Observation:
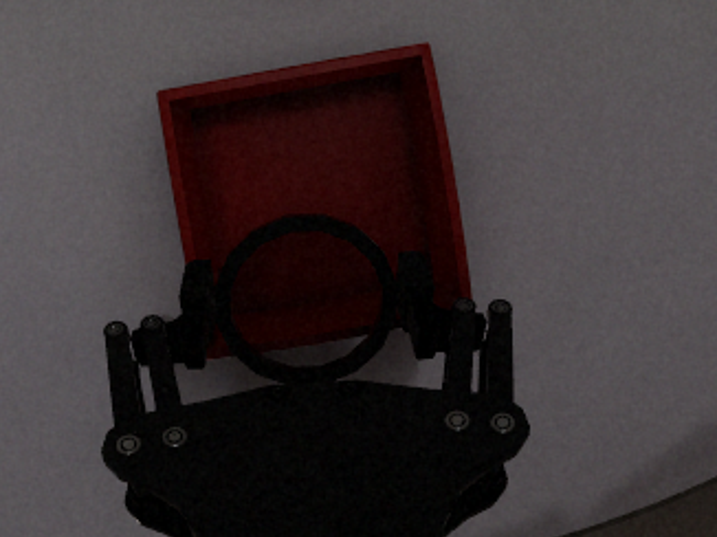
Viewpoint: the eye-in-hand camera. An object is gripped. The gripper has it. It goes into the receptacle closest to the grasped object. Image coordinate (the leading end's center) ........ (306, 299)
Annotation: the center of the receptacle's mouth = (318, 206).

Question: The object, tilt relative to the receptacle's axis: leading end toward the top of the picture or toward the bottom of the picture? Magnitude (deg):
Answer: Can't tell exactly from this view: somewhere between 29 degrees up and 1 degree up. A closer look or another angle would help.
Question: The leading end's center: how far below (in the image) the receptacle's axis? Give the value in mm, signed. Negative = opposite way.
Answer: 29.3
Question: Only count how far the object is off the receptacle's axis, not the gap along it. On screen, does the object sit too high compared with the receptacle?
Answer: No
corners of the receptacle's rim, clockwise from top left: (167, 99), (421, 53), (463, 304), (212, 350)
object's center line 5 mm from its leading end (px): (306, 305)
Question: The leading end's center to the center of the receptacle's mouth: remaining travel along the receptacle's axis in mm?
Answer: Can't tell exactly from nearly end-on: roughly 0 to 14 mm. A side view would help.
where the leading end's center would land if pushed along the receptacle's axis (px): (305, 295)
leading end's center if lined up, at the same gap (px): (319, 208)
